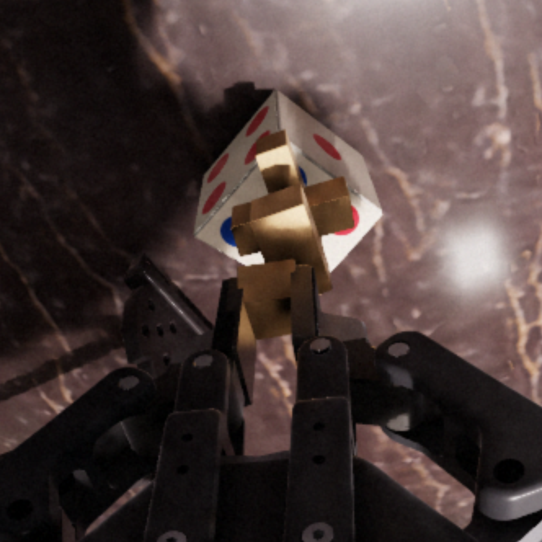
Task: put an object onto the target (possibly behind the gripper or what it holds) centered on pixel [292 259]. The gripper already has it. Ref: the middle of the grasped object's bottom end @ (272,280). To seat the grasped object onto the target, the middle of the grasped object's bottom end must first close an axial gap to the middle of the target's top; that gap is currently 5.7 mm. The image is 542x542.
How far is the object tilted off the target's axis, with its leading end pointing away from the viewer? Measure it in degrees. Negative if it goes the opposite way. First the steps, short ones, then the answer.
If it were straight, the object would be seen about 36° from end-on
It's seen about 51° from end-on
Its back end leans 51 - 36 = 15° away from the viewer, so its leading end points toward the viewer
Answer: -15
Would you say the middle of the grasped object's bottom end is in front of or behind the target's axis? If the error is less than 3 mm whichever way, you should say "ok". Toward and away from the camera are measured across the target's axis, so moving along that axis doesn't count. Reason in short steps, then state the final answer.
Leading end at (272,280), target at (292,259)
Gap along the axis ≈ 5.7 mm
Pushed straight on, it lands at (272,270)
Its miss has a component of 9.7 px away from the viewer
Scale that way ≈ 2.55 px/mm
Offset = 9.7 / 2.55 = 3.8 mm
Answer: behind
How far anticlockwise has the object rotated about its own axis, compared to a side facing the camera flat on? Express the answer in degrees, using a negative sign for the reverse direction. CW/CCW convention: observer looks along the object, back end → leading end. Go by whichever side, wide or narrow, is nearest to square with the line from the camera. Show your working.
Across its leading end, its midline runs from (245,285) to (300,275)
Square to the camera, that would run from (244,282) to (300,279)
So it's rolled about 11° anticlockwise
Answer: 11
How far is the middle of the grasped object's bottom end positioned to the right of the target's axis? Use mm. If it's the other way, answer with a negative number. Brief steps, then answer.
Leading end at (272,280), target at (292,259)
Gap along the axis ≈ 5.7 mm
Pushed straight on, it lands at (272,270)
Its miss has a component of 21.2 px to the left
Scale that way ≈ 3.14 px/mm
Offset = 21.2 / 3.14 = 6.8 mm
Answer: -6.8
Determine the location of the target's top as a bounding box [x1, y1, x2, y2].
[252, 207, 331, 306]
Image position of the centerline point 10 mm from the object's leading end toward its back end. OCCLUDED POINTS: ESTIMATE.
(273,306)
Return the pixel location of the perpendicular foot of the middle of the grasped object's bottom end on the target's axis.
(293,269)
